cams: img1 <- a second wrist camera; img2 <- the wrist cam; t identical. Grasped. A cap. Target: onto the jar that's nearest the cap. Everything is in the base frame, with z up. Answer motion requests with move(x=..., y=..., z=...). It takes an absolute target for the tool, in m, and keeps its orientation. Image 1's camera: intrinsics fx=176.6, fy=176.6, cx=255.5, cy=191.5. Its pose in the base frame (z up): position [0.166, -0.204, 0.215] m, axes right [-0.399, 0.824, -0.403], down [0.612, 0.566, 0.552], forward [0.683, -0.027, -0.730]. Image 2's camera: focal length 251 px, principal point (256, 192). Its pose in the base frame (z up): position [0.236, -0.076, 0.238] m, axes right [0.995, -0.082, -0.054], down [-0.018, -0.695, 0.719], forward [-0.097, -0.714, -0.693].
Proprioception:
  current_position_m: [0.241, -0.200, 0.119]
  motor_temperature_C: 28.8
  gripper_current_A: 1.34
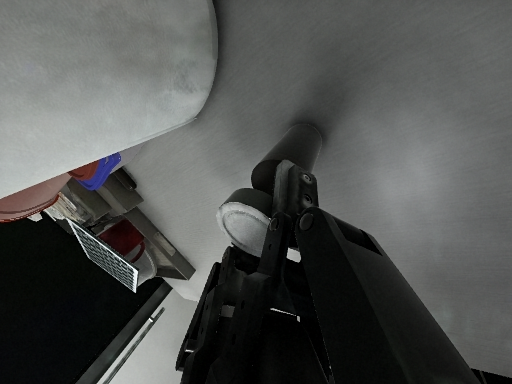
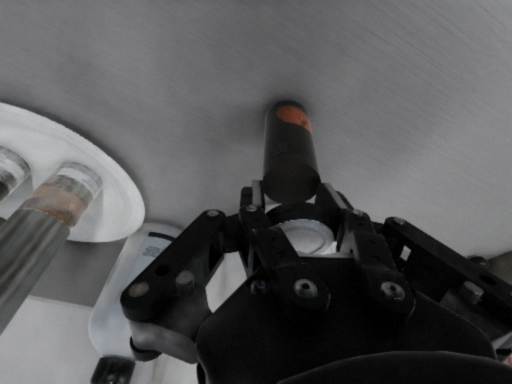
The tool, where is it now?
[0.241, -0.200, 0.119]
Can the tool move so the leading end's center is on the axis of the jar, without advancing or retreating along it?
move(x=0.241, y=-0.200, z=0.119)
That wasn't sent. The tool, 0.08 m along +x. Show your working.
Now at [0.241, -0.200, 0.119]
Move by [0.080, 0.000, 0.000]
x: 0.241 + 0.080 = 0.321
y: -0.200 + 0.000 = -0.200
z: 0.119 + 0.000 = 0.119
Answer: move(x=0.321, y=-0.200, z=0.119)
